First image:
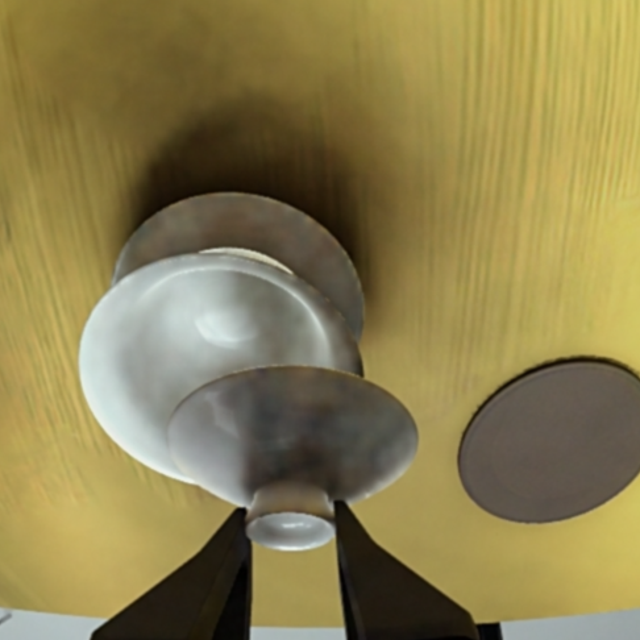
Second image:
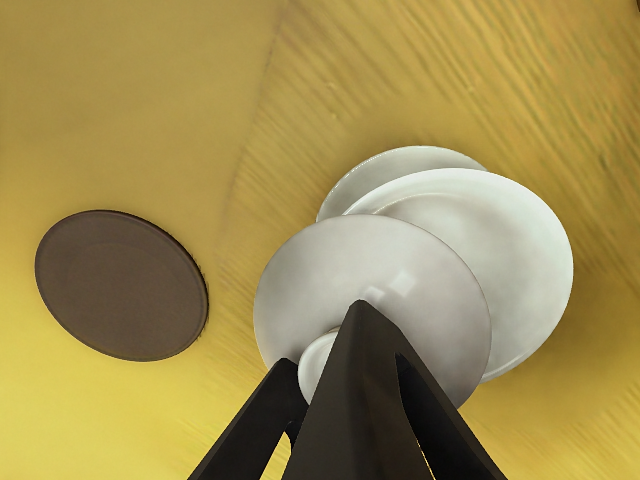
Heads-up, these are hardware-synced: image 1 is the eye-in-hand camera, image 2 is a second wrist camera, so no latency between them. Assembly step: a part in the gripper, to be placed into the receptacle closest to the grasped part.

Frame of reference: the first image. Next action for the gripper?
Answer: Tilt the part's back end 4° left and 14° toward the camera, pivoting on its leading end. Shift the part 24.3 mm left and 8.9 mm toward the camera. Then slide it straight in.
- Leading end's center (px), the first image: (292, 445)
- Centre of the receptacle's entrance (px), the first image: (218, 386)
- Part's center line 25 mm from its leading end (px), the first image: (290, 520)
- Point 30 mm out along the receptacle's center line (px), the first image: (203, 453)
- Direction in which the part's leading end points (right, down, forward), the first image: [0.04, -0.78, 0.62]
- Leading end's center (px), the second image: (362, 328)
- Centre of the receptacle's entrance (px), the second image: (435, 297)
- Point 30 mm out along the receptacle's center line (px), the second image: (467, 360)
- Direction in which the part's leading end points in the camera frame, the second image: [0.24, -0.19, 0.95]
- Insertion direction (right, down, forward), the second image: [0.06, -0.37, 0.93]
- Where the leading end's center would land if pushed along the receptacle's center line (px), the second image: (360, 308)
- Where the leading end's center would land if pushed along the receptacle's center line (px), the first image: (293, 420)
